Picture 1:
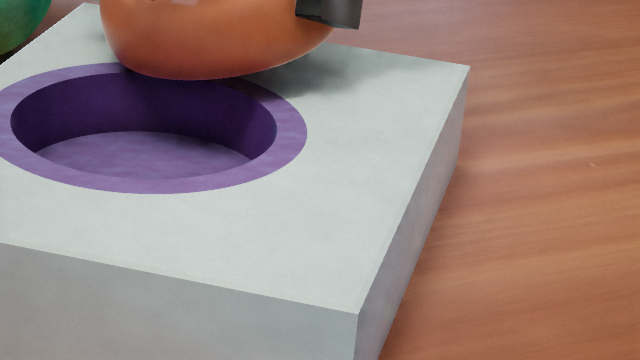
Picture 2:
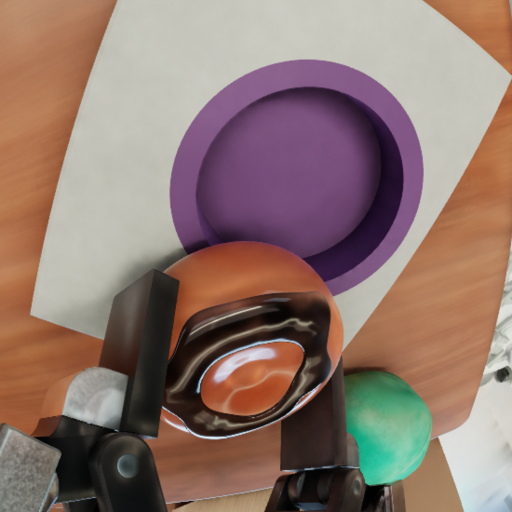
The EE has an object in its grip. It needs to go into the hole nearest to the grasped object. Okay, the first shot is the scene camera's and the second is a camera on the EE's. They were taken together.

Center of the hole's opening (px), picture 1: (145, 121)
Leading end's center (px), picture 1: (226, 37)
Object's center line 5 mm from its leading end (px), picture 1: (223, 19)
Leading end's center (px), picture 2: (226, 322)
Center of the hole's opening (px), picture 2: (306, 197)
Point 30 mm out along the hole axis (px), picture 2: (340, 252)
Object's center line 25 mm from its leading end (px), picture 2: (252, 381)
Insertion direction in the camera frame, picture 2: [-0.03, -0.47, 0.88]
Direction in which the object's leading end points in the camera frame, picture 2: [-0.23, -0.46, 0.86]
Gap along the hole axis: 7.6 mm
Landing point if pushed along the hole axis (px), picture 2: (225, 306)
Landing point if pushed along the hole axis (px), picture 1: (224, 64)

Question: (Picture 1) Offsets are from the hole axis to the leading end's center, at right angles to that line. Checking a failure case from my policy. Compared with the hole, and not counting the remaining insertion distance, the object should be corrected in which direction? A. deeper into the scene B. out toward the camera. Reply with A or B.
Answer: B

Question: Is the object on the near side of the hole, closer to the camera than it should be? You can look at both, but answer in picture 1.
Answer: No

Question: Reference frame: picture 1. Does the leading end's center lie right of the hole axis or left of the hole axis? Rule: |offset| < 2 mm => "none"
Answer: Right

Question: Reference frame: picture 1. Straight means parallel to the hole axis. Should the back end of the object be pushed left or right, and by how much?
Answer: Right, 12°

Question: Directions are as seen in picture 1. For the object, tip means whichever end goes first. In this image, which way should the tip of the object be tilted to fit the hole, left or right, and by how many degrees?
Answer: Left, 12 degrees

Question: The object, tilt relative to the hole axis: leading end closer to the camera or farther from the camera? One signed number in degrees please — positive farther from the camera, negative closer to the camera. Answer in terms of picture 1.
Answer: 1

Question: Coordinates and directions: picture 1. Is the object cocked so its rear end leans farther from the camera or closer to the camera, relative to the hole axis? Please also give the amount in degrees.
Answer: Closer, 1°
